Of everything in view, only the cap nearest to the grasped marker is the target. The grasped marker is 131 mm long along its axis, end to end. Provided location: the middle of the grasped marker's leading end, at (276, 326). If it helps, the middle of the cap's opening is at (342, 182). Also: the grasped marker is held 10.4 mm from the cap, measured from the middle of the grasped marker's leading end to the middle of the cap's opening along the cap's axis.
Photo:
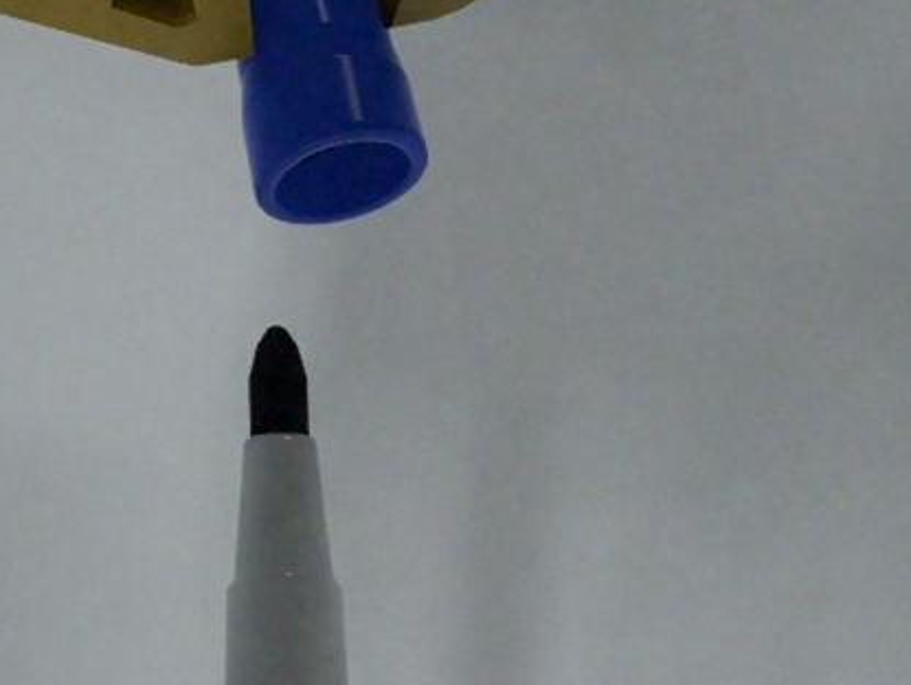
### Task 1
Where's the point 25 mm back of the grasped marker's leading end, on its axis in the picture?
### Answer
(286, 653)

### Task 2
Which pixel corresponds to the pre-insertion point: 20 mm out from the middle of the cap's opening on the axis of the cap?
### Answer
(398, 428)

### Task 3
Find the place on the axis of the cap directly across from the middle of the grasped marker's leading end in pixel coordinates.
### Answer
(371, 309)

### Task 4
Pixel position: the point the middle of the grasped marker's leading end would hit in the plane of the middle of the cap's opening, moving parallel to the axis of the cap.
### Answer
(248, 198)

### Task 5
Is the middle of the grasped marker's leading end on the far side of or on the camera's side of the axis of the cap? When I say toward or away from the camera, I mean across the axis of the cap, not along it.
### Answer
Camera's side

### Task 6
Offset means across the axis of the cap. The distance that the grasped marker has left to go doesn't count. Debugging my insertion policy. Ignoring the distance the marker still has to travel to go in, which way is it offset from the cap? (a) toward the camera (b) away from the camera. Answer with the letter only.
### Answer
a

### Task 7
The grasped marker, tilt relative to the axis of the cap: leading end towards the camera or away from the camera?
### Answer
Towards

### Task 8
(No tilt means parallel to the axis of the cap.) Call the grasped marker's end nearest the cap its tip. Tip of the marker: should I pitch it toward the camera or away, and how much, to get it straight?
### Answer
Away, 6°

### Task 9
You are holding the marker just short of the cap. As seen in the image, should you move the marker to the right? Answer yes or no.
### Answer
Yes

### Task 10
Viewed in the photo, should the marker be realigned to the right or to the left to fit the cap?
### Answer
Right

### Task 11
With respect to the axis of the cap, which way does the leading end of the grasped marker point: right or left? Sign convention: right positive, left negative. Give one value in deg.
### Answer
11

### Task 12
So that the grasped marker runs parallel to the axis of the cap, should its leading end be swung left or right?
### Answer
Left
